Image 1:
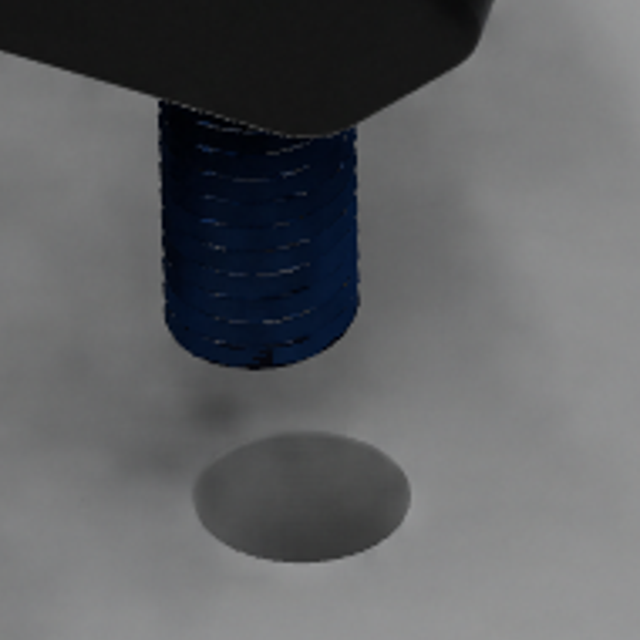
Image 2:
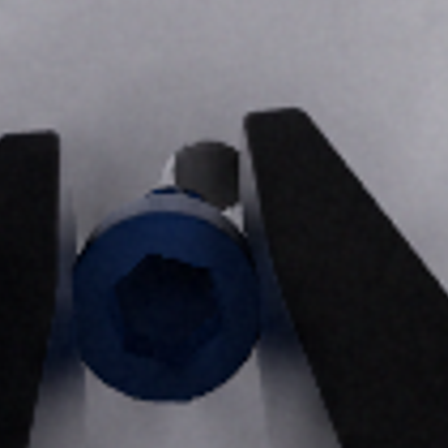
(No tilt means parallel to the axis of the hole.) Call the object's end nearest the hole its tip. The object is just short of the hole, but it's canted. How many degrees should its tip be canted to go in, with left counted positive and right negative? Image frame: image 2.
-4°
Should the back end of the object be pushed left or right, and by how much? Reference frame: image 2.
Left, 4°
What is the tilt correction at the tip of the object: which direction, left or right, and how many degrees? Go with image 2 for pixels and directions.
Right, 4°
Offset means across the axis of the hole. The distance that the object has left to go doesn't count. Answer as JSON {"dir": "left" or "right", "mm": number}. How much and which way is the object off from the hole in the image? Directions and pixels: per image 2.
{"dir": "left", "mm": 3}
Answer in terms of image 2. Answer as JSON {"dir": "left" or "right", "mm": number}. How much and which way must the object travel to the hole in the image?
{"dir": "right", "mm": 3}
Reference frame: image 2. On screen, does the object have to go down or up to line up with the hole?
Up
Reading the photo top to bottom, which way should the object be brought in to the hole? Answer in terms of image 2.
Toward the top
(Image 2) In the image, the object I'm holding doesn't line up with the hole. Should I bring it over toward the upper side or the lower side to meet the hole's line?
upper
